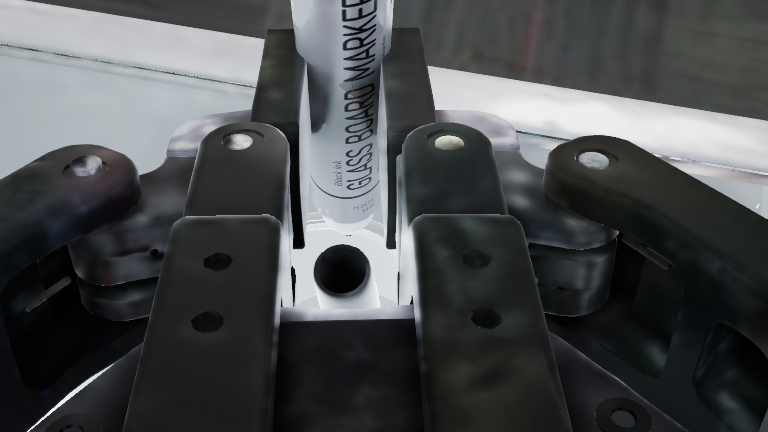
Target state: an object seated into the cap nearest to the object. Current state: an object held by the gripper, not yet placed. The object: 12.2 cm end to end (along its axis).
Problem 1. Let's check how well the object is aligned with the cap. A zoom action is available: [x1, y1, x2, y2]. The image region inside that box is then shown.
[270, 170, 440, 340]
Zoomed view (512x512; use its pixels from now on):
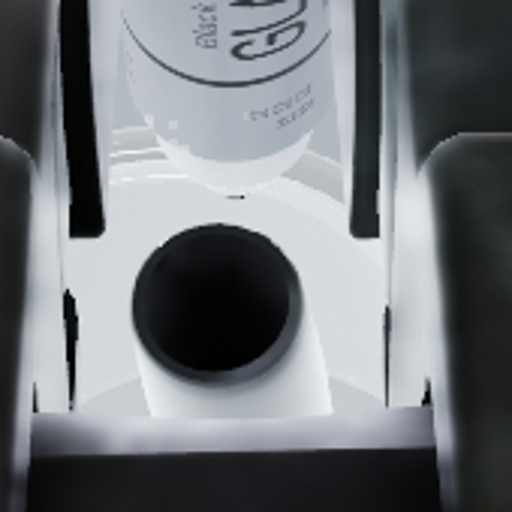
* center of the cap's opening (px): (216, 302)
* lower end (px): (235, 190)
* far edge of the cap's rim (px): (200, 235)
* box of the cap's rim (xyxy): [142, 233, 289, 372]
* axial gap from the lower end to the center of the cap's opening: 28 mm
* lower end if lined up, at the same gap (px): (186, 187)
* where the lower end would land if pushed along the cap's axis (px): (259, 304)
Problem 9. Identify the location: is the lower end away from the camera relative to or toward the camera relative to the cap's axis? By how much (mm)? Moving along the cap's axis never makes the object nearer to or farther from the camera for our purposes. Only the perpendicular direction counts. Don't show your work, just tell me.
toward, 1 mm
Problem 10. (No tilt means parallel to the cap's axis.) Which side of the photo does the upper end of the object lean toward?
The right.
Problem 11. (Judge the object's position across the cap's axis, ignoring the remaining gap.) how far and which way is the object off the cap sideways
4 mm right
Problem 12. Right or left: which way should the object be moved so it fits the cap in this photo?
left
